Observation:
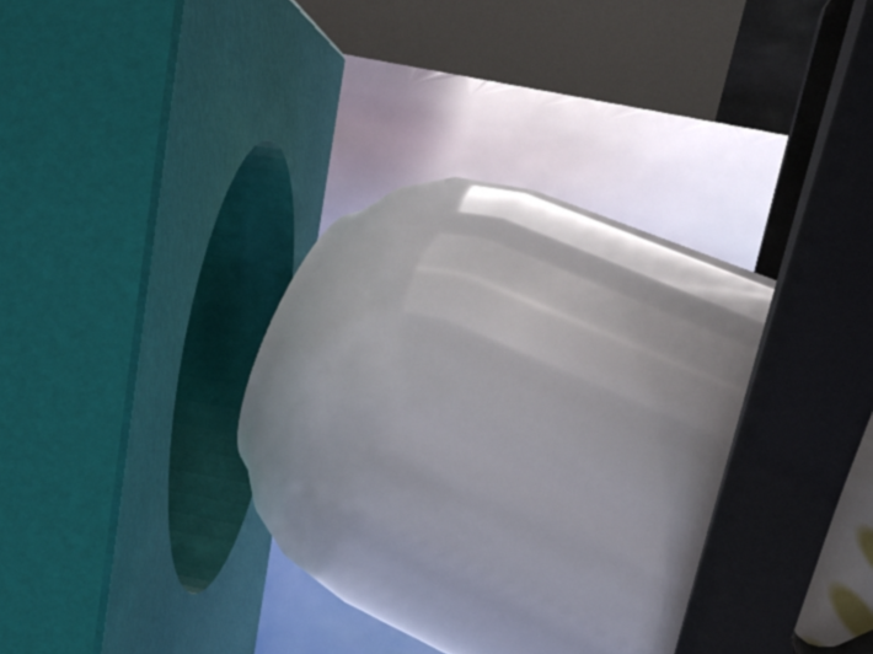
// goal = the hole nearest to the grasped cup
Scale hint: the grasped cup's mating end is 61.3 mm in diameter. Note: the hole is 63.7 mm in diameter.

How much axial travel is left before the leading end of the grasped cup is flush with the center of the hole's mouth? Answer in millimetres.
7.5 mm
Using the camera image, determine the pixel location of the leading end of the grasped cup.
(302, 340)
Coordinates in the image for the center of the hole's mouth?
(239, 371)
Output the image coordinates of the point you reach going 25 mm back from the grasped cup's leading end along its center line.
(463, 411)
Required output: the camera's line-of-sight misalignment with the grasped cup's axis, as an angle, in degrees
76°
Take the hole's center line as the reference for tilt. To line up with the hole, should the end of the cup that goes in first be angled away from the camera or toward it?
toward
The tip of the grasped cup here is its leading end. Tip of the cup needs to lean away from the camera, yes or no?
No
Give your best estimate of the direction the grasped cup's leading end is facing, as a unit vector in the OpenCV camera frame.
[-0.88, -0.42, 0.25]
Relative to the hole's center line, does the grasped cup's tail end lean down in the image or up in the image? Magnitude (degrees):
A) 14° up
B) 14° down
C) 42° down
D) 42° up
B
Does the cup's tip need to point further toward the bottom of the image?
Yes
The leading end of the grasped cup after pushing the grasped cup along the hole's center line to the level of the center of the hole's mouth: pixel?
(251, 331)
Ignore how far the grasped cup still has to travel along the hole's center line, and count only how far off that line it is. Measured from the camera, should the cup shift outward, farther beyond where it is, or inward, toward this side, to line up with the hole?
Inward
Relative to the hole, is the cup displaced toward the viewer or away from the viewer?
Away from the viewer
